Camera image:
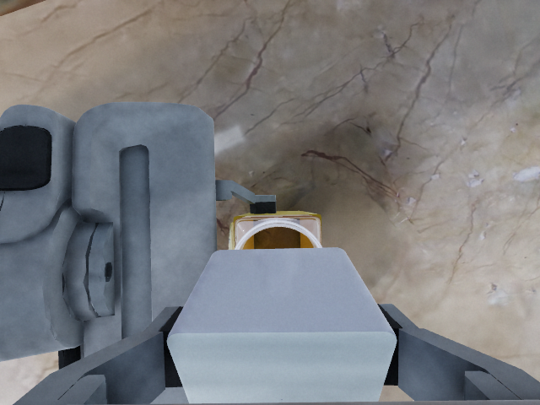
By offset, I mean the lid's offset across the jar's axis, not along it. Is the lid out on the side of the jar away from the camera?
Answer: Yes
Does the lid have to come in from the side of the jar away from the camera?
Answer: Yes
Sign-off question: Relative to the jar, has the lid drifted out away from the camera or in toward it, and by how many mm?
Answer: Out away from the camera, 6.3 mm
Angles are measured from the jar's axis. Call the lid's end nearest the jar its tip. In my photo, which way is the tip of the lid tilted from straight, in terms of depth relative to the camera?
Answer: Toward the camera
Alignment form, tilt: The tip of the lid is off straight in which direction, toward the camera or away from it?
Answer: The tip is off straight by 26° toward the camera.
